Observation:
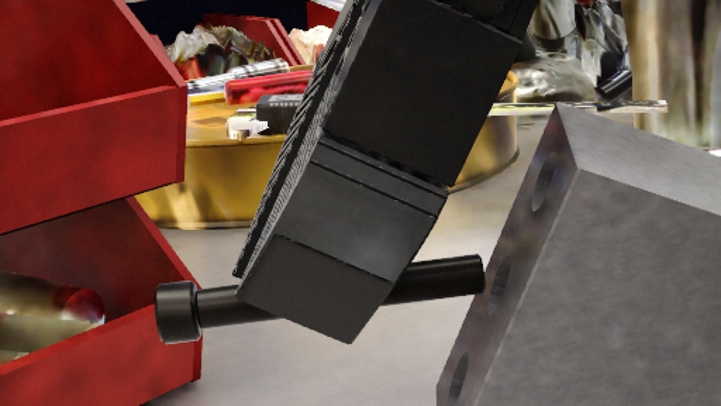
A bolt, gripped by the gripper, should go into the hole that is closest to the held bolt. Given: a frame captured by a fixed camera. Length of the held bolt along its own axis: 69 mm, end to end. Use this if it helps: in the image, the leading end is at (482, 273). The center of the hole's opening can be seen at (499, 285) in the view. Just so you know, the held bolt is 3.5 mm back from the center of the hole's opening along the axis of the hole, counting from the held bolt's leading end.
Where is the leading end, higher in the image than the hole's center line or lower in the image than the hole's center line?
higher

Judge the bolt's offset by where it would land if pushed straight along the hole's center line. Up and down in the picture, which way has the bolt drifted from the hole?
Up

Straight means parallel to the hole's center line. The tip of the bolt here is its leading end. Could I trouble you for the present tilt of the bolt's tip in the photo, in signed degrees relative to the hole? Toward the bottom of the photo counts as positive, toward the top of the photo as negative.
-25°

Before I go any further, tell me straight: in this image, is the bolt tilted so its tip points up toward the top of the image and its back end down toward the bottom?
Yes

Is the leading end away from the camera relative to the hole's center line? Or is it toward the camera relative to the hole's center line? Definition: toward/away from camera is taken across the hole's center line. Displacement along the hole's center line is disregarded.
away

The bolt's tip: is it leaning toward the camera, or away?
toward

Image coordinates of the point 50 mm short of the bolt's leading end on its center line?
(248, 303)

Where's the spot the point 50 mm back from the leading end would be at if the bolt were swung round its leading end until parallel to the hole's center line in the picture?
(258, 200)

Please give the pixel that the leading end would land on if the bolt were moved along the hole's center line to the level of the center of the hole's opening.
(497, 278)
